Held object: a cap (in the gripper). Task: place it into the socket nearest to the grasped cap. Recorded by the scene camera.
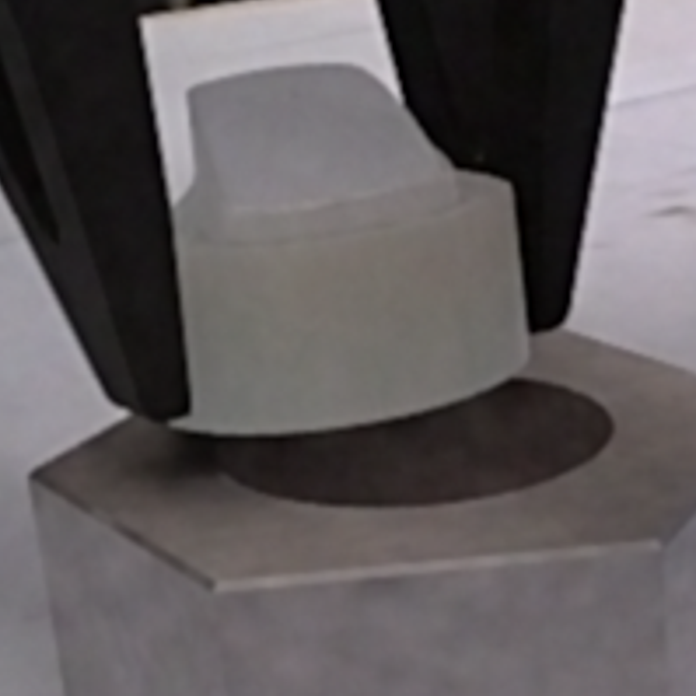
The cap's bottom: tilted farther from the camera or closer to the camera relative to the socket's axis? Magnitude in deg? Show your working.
If it were straight, the cap would be seen about 72° from end-on
It's seen about 76° from end-on
Its top leans 76 - 72 = 4° farther from the camera, so its bottom points closer to the camera
So: Closer, 4°
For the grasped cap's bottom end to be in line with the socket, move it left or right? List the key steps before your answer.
Bottom at [342, 377], socket at [415, 434]
Gap along the axis ≈ 4.8 mm
Pushed straight in, it lands at [348, 432]
Its miss has a component of 67.2 px left
Scale that way ≈ 11.89 px/mm
Offset = 67.2 / 11.89 = 5.7 mm
So: Right
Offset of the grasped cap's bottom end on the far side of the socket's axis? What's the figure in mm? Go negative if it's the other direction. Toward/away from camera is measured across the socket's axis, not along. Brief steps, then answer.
Bottom at [342, 377], socket at [415, 434]
Gap along the axis ≈ 4.8 mm
Pushed straight in, it lands at [348, 432]
Its miss has a component of 7.8 px farther from the camera
Scale that way ≈ 3.92 px/mm
Offset = 7.8 / 3.92 = 2.0 mm
So: 2.0
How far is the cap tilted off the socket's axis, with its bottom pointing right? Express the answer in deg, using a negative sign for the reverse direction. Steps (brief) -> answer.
Bottom at [342, 377]
20 mm back along its center line: [303, 136]
If it were straight, that would be at [319, 137]
The difference has a component of 16.4 px left
At about 12.6 px/mm, that's 16.4 / 12.6 = 1.3 mm
Its top leans asin(1.3 / 20) = 4° that way, so its bottom points right
So: 4
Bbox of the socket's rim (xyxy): [215, 372, 612, 508]
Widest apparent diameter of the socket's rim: 398 px
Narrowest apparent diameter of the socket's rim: 133 px
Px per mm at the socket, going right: 11.9
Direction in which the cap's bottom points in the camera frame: [0.12, 0.92, 0.36]
